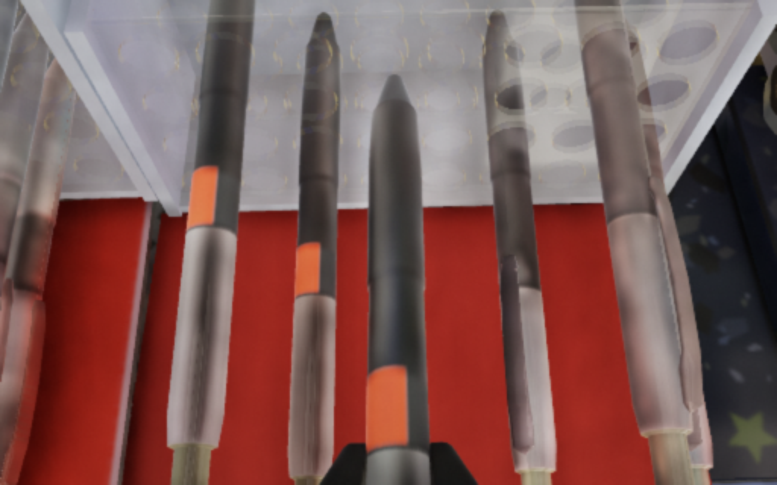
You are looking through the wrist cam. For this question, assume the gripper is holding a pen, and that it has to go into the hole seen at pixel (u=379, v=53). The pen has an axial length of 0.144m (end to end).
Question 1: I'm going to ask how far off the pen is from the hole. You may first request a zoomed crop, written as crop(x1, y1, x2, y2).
crop(240, 0, 490, 250)
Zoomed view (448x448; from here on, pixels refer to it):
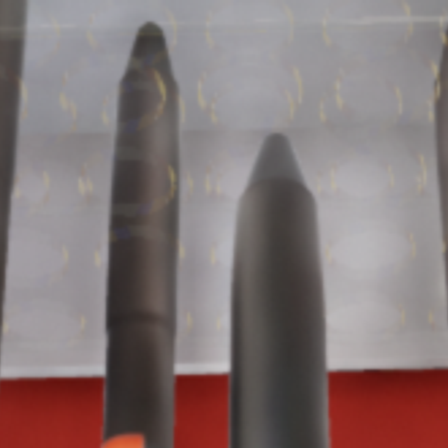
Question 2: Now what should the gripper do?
Tilt the pen's rear end 10° further from the camera, pivoting on its leading end. Move the pen 3.1 mm to the left and 5.3 mm nearer to the camera. Then guide it straight in.
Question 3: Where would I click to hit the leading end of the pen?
[276, 139]
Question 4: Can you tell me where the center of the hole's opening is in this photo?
[250, 96]
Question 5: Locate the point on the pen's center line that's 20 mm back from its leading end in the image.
[277, 249]
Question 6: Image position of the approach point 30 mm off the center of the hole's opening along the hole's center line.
[254, 295]
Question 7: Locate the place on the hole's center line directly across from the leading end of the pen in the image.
[250, 112]
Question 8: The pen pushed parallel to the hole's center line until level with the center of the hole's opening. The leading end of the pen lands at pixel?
[275, 124]
